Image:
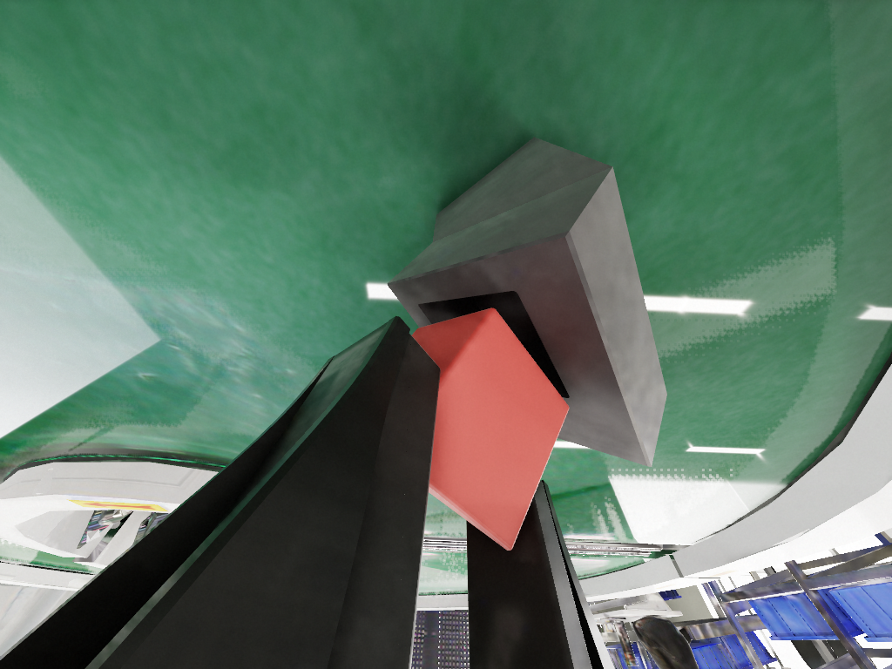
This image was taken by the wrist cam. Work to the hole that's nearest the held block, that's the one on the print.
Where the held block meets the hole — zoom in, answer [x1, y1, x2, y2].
[370, 230, 620, 480]
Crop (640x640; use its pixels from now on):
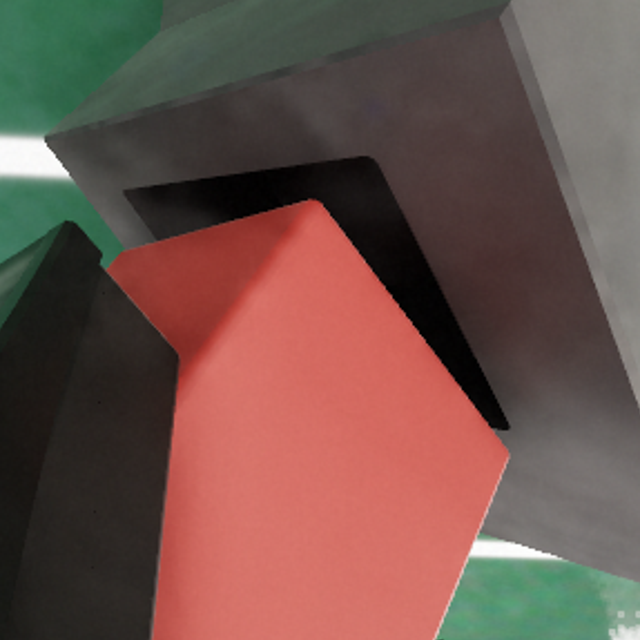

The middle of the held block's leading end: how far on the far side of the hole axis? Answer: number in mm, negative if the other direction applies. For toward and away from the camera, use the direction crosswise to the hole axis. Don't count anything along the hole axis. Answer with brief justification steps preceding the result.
Leading end at (296, 339), hole at (302, 302)
Gap along the axis ≈ 3.6 mm
Pushed straight in, it lands at (311, 317)
Its miss has a component of 7.2 px to the far side
Scale that way ≈ 4.42 px/mm
Offset = 7.2 / 4.42 = 1.6 mm
=> 1.6

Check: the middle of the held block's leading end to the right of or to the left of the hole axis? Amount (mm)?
Right, 1.8 mm

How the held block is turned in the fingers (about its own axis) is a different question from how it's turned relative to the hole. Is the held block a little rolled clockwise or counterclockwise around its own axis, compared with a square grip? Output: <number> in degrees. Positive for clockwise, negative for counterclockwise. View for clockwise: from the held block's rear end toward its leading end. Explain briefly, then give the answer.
Across its leading end, its midline runs from (200, 226) to (379, 437)
Square in the fingers, that would run from (209, 224) to (368, 436)
So it's rolled about 5° counterclockwise
=> -5

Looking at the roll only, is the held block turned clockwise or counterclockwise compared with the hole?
Counterclockwise

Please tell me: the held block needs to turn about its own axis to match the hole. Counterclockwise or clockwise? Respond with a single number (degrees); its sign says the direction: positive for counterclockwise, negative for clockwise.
-9

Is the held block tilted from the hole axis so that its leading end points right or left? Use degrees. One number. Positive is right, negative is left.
-1

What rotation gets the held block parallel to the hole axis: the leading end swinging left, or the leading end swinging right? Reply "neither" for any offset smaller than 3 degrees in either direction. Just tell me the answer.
neither

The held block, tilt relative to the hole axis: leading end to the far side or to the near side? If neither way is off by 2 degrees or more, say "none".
none

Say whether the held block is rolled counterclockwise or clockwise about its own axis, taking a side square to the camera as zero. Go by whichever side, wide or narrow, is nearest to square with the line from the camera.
Clockwise

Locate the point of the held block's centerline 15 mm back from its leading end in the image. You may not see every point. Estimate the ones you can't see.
(226, 447)

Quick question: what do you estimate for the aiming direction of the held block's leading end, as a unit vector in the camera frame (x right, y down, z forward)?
[0.55, -0.69, 0.47]

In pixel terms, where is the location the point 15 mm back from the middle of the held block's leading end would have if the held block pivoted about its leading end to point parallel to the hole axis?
(225, 446)

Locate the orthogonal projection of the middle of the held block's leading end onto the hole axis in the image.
(286, 325)

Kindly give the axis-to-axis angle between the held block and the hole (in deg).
1 degree
